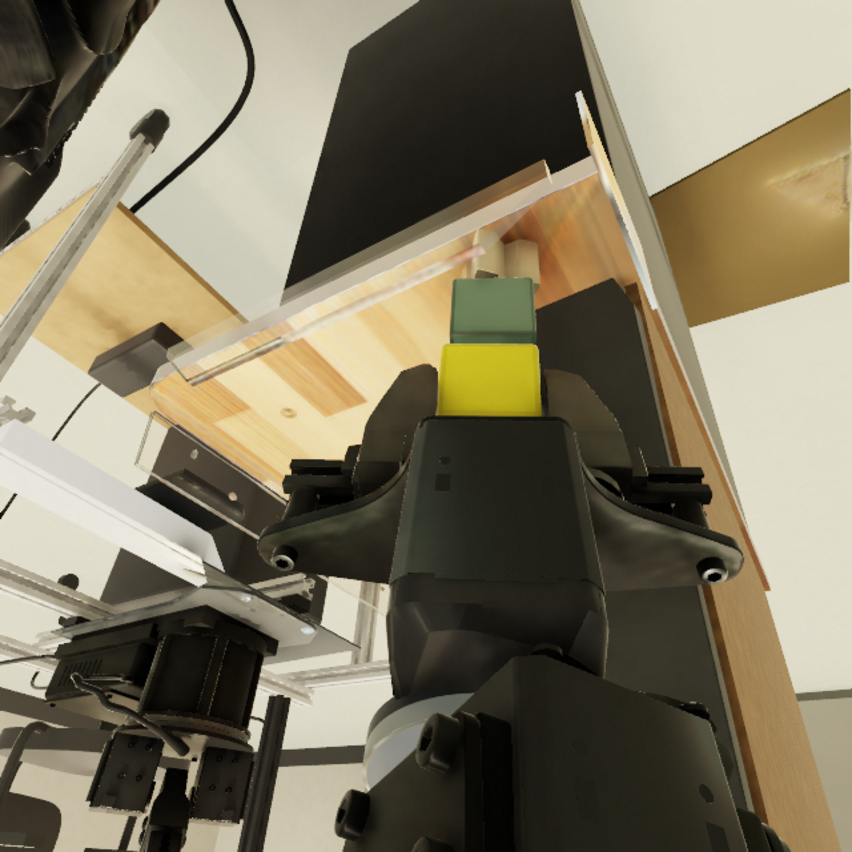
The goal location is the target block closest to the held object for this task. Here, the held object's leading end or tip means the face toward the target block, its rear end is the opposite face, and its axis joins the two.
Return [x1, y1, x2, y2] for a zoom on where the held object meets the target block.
[390, 300, 590, 500]
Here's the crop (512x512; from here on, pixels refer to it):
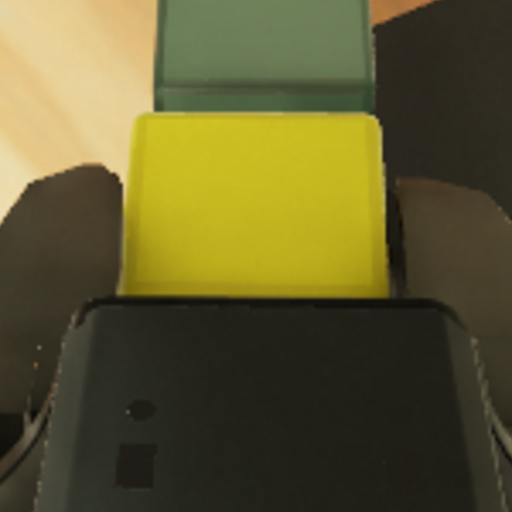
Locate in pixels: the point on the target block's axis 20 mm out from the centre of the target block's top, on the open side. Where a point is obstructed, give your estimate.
(262, 278)
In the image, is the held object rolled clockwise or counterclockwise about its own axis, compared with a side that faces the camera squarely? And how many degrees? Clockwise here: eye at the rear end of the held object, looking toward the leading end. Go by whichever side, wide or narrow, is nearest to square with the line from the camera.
clockwise, 1°
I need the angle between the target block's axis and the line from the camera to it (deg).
46°
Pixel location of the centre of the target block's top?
(261, 166)
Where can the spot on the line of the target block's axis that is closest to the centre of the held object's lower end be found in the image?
(262, 269)
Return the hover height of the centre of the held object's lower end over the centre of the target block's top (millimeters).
18.5 mm
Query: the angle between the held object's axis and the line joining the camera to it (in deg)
50°
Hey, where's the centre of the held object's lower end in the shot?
(249, 273)
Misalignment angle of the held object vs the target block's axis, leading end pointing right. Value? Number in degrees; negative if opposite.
1
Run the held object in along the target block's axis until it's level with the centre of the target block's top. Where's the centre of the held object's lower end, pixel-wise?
(249, 170)
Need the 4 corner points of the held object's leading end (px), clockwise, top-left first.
(132, 104), (381, 106), (343, 408), (146, 403)
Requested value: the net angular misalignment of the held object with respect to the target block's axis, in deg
1°
